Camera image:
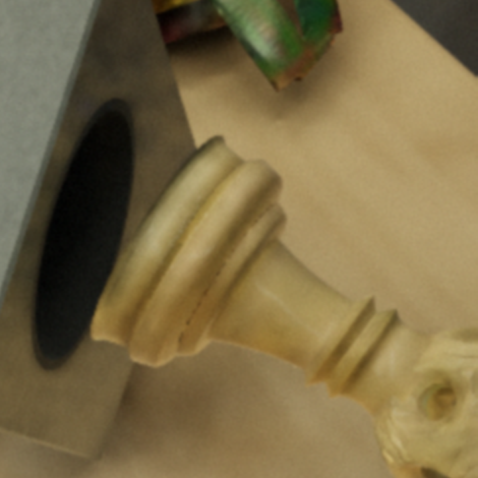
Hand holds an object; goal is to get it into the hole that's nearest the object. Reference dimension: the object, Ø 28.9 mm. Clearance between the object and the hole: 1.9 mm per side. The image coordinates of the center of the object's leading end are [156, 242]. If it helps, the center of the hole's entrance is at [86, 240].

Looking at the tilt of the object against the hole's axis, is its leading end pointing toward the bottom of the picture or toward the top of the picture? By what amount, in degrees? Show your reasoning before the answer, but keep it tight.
Leading end at [156, 242]
30 mm back along its center line: [377, 364]
If it were straight, that would be at [416, 295]
The difference has a component of 76.9 px toward the bottom of the picture
At about 8.96 px/mm, that's 76.9 / 8.96 = 8.6 mm
Its rear end leans asin(8.6 / 30) = 17° that way, so its leading end points toward the top of the picture
Answer: up, 17°
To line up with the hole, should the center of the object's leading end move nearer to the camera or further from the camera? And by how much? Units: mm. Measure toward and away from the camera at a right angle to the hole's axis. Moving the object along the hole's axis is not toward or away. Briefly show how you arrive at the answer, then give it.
Leading end at [156, 242], hole at [86, 240]
Gap along the axis ≈ 8.7 mm
Pushed straight in, it lands at [91, 229]
Its miss has a component of 2.6 px further from the camera
Scale that way ≈ 2.16 px/mm
Offset = 2.6 / 2.16 = 1.2 mm
Answer: nearer, 1.2 mm
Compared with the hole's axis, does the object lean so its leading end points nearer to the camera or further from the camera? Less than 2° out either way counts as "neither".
neither
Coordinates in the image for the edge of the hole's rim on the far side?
[117, 246]
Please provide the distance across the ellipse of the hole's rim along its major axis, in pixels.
257 px
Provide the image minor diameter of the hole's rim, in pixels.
72 px
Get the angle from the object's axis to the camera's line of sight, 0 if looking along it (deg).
79°
